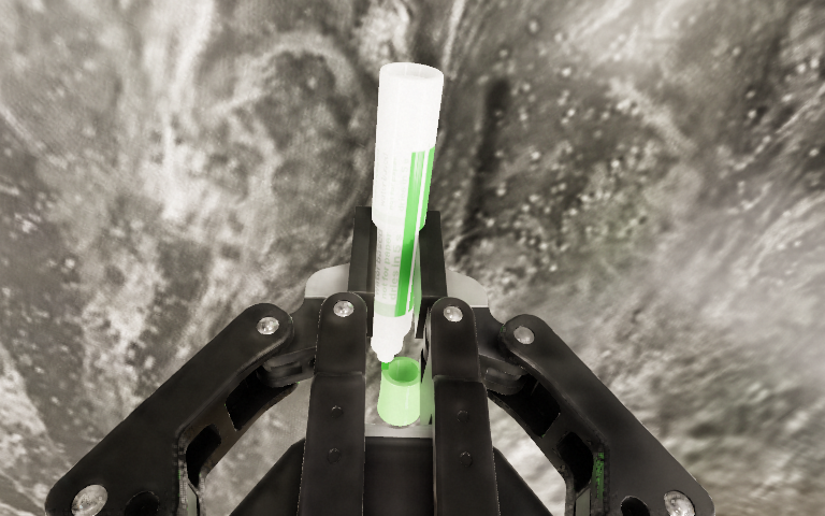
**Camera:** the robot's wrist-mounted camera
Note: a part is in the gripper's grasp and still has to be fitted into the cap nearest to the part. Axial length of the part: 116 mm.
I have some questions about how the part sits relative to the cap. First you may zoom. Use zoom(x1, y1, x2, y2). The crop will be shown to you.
zoom(330, 290, 440, 400)
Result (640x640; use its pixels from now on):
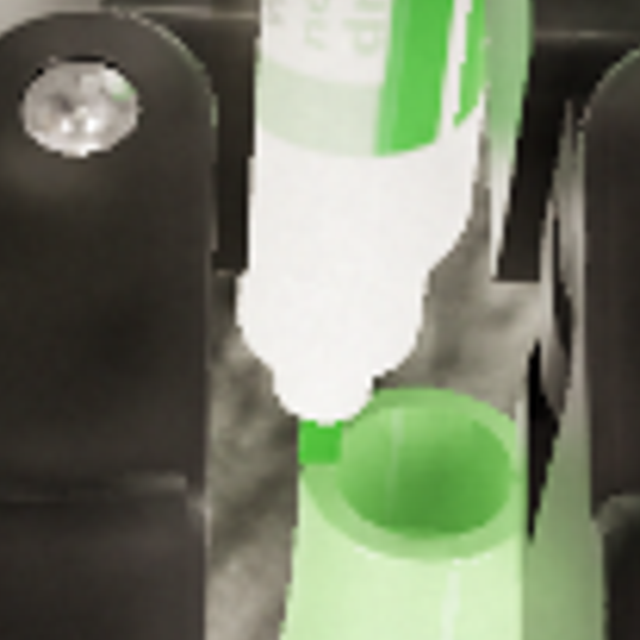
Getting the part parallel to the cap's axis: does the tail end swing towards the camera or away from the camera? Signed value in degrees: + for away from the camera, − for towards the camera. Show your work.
Leading end at (318, 446)
30 mm back along its center line: (347, 126)
If it were straight, that would be at (345, 100)
The difference has a component of 25.0 px towards the camera
At about 9.68 px/mm, that's 25.0 / 9.68 = 2.6 mm
Its tail end leans asin(2.6 / 30) = 5° that way, so its leading end points away from the camera
Final answer: 5
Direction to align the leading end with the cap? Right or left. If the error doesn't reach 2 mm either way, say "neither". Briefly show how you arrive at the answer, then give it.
Leading end at (318, 446), cap at (423, 470)
Gap along the axis ≈ 1.5 mm
Pushed straight in, it lands at (317, 462)
Its miss has a component of 107.1 px left
Scale that way ≈ 14.26 px/mm
Offset = 107.1 / 14.26 = 7.5 mm
Final answer: Right
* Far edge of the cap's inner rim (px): (428, 405)
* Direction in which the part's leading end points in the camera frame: [-0.10, 0.80, 0.59]
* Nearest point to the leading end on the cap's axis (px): (425, 454)
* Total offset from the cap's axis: 7.5 mm
